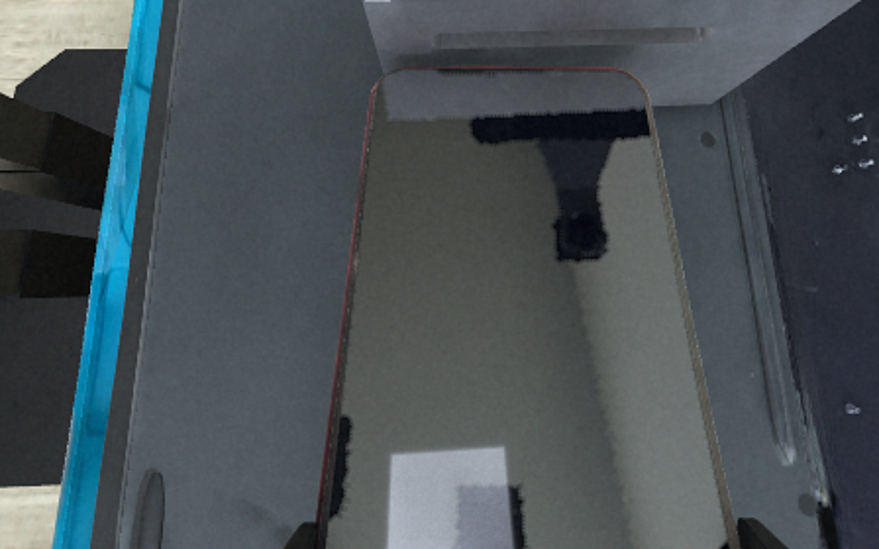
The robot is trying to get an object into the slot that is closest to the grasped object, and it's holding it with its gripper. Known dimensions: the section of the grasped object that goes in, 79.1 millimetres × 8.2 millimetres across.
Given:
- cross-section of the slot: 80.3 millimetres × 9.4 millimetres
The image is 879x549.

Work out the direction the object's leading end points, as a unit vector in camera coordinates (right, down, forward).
[-0.02, -0.88, 0.47]

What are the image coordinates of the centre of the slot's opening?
(574, 38)

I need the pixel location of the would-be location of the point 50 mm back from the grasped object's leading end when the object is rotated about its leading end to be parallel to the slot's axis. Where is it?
(521, 243)

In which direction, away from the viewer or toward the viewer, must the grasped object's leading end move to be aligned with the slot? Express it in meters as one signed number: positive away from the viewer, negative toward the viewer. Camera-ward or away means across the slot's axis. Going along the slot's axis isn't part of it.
-0.0038

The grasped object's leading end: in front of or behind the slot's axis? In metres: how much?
Behind, 0.0038 m

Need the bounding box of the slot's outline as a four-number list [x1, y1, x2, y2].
[431, 26, 719, 49]

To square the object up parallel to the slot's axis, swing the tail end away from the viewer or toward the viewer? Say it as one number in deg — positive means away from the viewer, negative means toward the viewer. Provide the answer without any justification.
14

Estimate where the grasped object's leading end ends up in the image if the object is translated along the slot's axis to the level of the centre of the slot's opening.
(506, 52)
